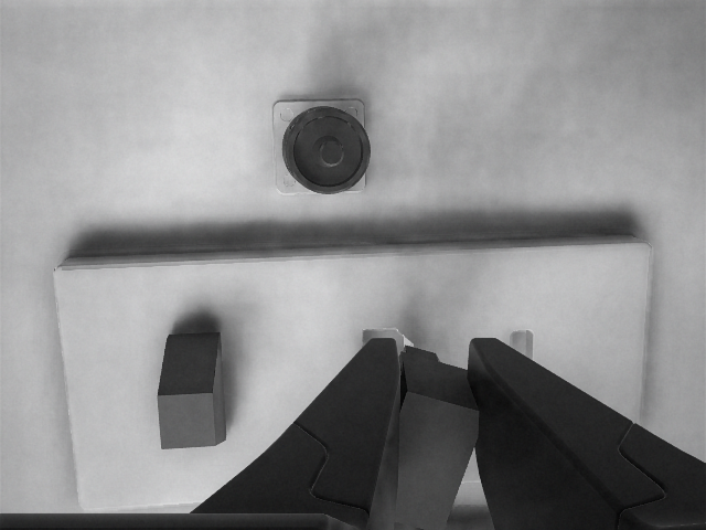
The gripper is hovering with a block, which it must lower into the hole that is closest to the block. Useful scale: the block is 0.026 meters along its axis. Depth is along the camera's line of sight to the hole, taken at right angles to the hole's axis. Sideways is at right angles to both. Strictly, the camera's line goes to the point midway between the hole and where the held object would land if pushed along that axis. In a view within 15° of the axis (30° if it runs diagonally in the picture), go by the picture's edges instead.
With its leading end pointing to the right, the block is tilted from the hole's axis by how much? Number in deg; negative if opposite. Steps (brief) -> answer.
Leading end at [412, 390]
20 mm back along its center line: [421, 444]
If it were straight, that would be at [435, 439]
The difference has a component of 15.0 px to the left
At about 6.37 px/mm, that's 15.0 / 6.37 = 2.4 mm
Its back end leans asin(2.4 / 20) = 7° that way, so its leading end points to the right
Final answer: 7
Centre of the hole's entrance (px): [386, 372]
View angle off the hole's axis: 22°
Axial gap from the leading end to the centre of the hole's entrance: 10.2 mm
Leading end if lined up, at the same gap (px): [394, 392]
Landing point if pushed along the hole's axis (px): [402, 371]
